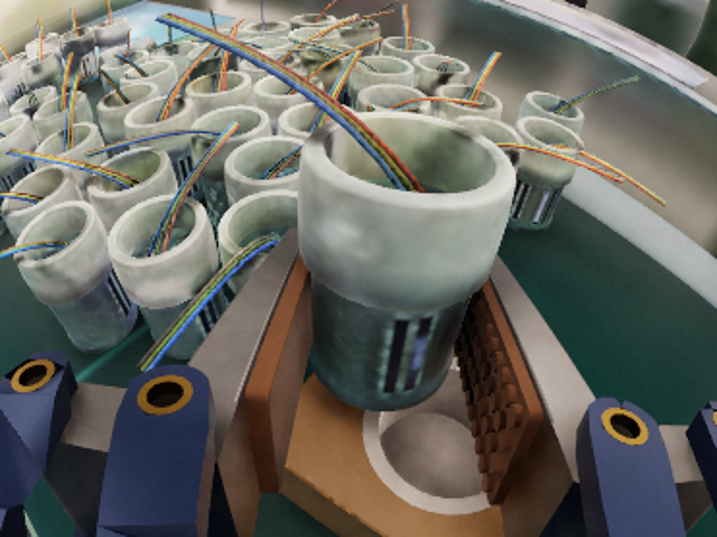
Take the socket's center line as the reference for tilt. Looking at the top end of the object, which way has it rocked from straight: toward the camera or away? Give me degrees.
Away from the camera, 5°
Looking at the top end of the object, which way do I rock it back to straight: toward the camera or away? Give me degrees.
Toward the camera, 5°
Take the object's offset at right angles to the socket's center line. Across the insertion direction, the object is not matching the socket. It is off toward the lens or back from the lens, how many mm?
Back from the lens, 9.3 mm.
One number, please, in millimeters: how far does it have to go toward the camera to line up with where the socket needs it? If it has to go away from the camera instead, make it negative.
+9.3 mm
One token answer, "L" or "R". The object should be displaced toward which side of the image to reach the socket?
R
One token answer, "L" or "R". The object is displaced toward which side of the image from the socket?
L
